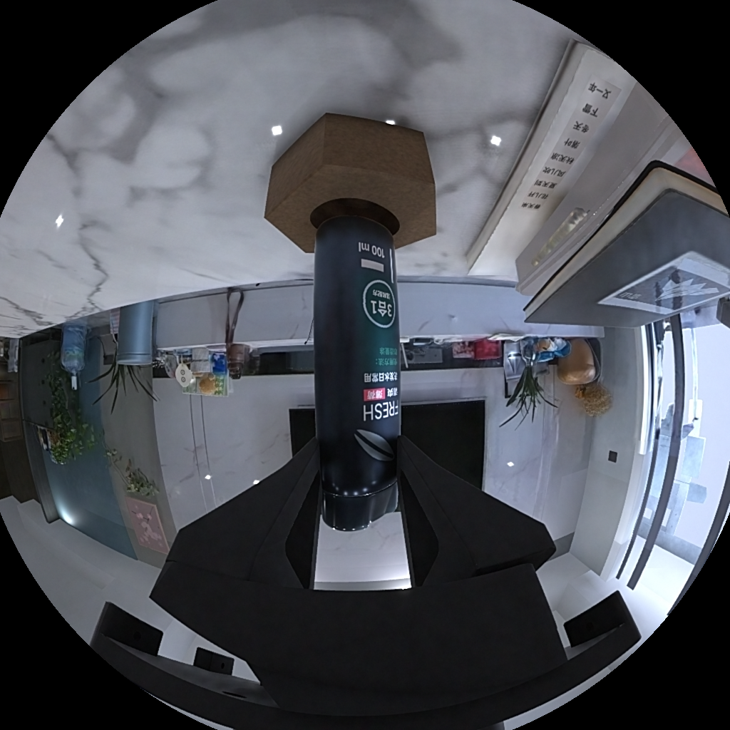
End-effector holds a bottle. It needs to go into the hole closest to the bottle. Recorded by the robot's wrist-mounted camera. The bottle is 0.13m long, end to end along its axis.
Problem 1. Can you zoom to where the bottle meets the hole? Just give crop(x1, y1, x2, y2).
crop(130, 70, 550, 490)
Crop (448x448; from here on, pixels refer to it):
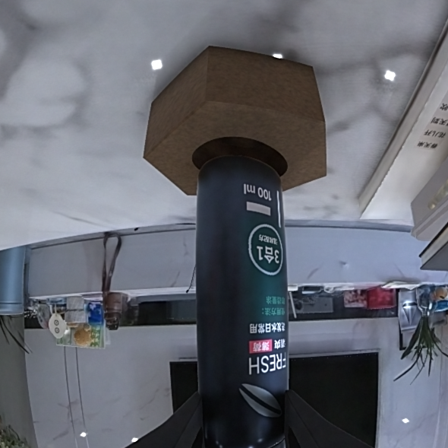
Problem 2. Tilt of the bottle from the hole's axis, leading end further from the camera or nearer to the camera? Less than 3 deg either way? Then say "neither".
neither
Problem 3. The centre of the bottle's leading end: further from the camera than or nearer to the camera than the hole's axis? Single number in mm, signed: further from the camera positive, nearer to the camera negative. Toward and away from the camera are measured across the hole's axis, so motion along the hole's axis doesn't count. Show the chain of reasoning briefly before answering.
Leading end at [240, 171], hole at [241, 163]
Gap along the axis ≈ 1.9 mm
Pushed straight in, it lands at [240, 167]
Its miss has a component of 4.3 px further from the camera
Scale that way ≈ 1.18 px/mm
Offset = 4.3 / 1.18 = 3.6 mm
Answer: 3.6
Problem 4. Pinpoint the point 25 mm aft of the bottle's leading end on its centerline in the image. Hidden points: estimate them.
[241, 225]
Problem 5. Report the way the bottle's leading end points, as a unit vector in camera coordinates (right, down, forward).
[-0.02, -1.00, 0.01]
